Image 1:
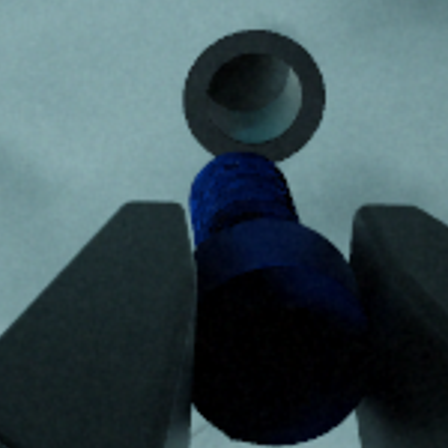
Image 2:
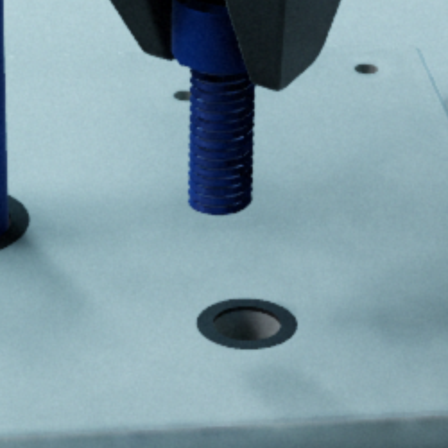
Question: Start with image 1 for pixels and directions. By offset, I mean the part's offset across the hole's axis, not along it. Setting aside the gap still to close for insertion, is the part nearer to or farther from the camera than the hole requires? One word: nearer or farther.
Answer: farther
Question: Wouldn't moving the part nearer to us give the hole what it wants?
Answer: Yes
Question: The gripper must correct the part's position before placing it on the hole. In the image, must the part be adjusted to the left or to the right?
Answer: To the right
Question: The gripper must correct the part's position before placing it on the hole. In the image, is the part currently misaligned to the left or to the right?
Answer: To the left
